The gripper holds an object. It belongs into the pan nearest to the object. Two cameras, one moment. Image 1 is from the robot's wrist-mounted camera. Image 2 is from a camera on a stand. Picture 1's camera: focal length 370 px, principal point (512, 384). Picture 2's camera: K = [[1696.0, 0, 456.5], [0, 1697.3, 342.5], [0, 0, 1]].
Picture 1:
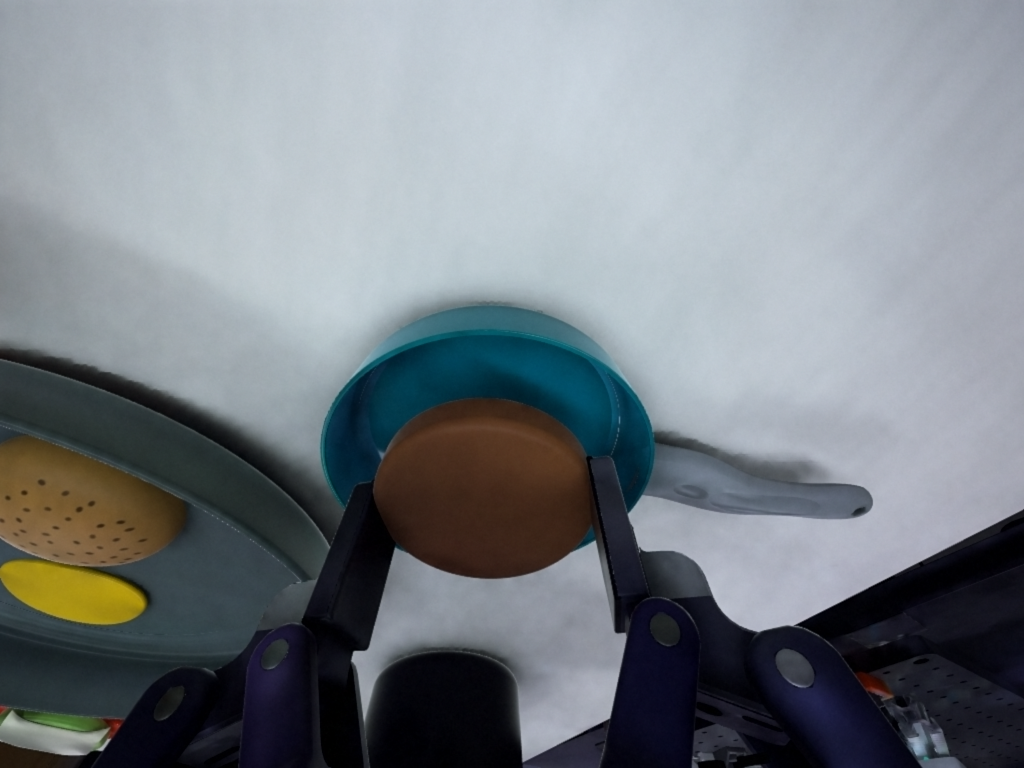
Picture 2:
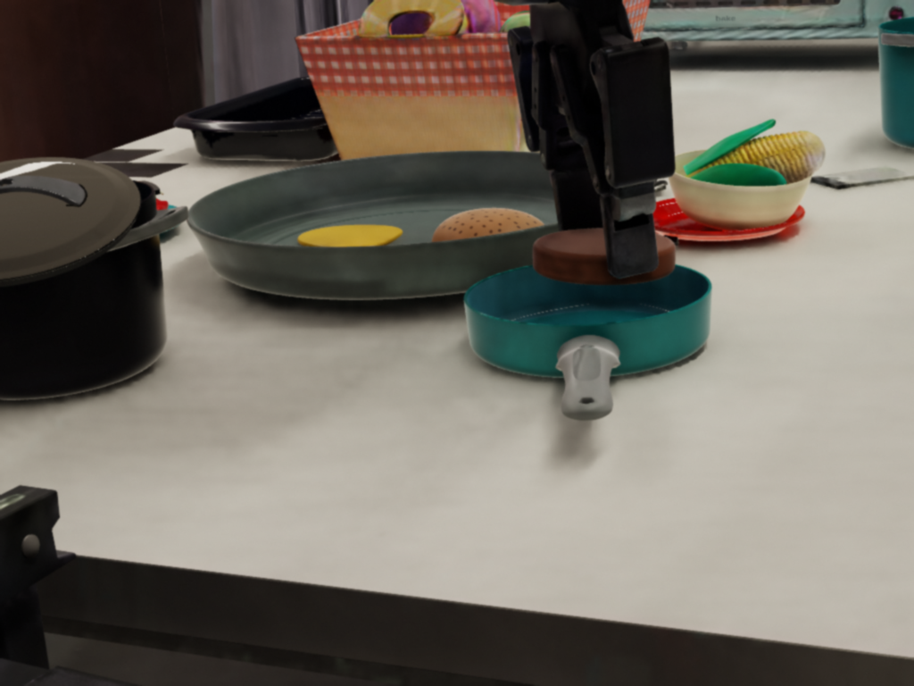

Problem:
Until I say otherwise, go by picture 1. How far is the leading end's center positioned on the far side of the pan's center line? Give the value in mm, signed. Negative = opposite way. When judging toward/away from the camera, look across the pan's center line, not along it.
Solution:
-8

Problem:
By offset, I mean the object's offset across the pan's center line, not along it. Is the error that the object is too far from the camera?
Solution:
No

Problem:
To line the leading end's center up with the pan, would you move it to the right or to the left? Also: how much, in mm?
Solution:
Right, 1 mm

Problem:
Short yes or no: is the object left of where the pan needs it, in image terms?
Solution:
Yes

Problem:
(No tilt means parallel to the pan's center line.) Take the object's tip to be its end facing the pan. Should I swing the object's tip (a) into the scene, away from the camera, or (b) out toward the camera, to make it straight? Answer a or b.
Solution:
b

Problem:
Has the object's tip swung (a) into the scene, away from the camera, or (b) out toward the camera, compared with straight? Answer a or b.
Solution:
a

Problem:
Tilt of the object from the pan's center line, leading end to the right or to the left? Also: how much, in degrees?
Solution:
Right, 2°

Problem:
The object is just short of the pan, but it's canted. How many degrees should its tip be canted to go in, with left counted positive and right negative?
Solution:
+2°
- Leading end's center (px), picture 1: (487, 480)
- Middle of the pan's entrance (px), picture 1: (490, 477)
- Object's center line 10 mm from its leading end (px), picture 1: (485, 505)
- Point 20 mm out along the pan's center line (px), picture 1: (488, 528)
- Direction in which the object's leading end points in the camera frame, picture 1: [0.00, -0.50, 0.87]
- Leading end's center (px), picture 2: (603, 270)
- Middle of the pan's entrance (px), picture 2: (587, 289)
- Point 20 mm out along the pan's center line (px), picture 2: (584, 247)
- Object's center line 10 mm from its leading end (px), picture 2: (603, 248)
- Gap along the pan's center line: 8 mm
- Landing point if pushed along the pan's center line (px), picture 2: (604, 287)
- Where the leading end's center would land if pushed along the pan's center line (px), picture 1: (488, 461)
